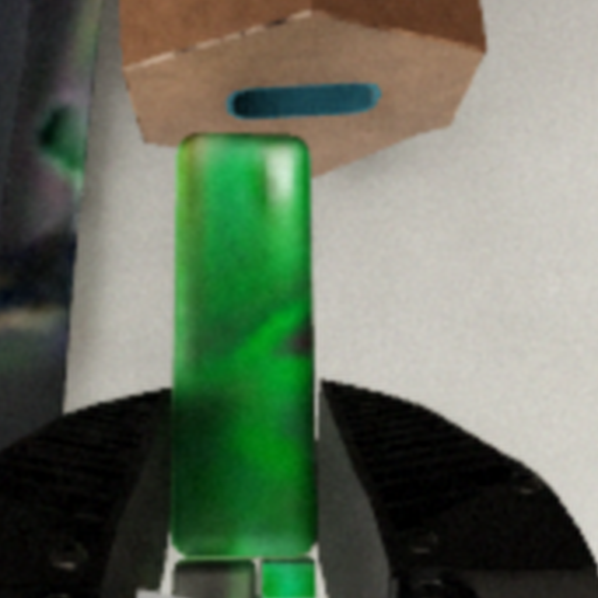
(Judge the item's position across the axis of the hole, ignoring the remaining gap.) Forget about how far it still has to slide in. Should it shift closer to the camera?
No
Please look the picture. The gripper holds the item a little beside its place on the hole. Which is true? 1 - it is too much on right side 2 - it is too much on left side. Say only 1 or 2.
2
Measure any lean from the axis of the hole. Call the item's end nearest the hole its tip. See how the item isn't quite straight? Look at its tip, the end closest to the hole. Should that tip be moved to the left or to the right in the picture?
Left
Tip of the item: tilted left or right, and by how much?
Right by 4°
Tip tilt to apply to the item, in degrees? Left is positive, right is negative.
+4°
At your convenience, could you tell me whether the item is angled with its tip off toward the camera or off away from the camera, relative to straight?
Toward
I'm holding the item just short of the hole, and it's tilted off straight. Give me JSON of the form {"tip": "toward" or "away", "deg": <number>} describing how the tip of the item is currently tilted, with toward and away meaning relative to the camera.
{"tip": "toward", "deg": 4}
